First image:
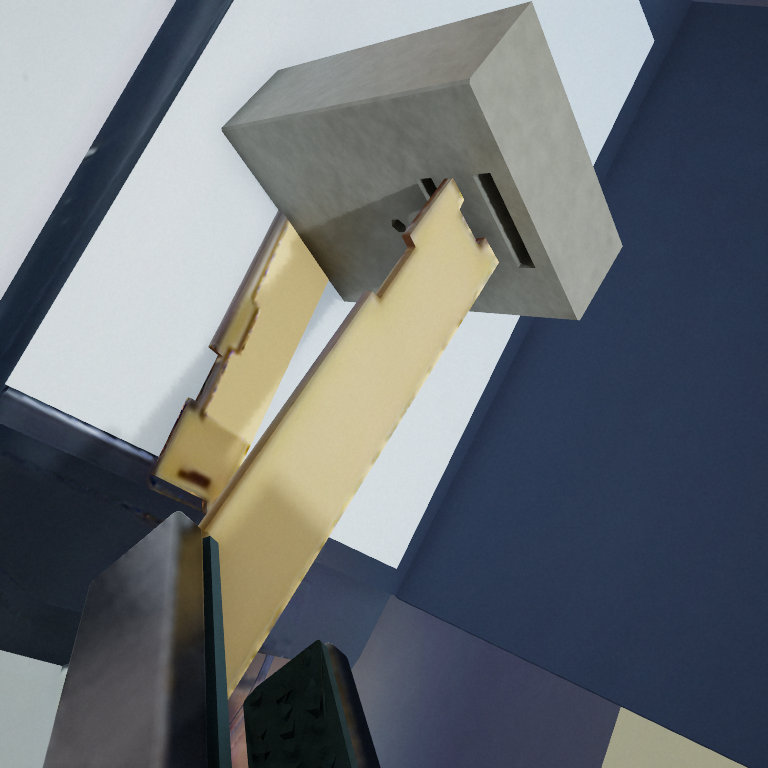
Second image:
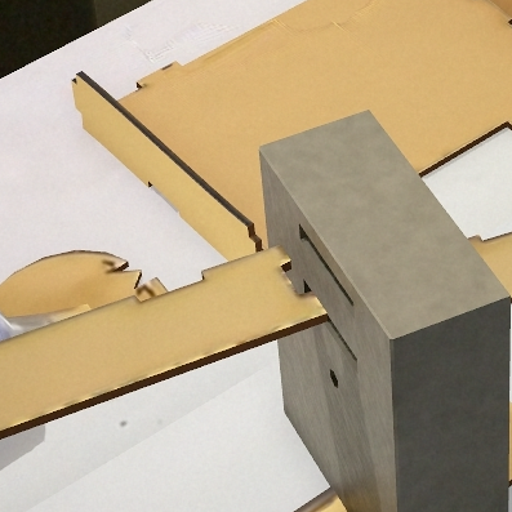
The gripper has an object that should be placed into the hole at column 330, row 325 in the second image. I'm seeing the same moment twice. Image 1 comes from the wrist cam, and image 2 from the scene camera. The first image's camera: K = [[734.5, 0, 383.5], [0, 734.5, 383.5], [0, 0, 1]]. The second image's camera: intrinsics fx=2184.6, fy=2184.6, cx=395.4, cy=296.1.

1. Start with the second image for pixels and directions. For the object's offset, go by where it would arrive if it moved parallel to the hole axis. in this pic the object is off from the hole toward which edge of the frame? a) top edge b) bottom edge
a
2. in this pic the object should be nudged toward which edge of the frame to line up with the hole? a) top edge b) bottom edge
b
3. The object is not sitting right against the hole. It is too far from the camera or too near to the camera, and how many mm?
Too near to the camera, by 6 mm.
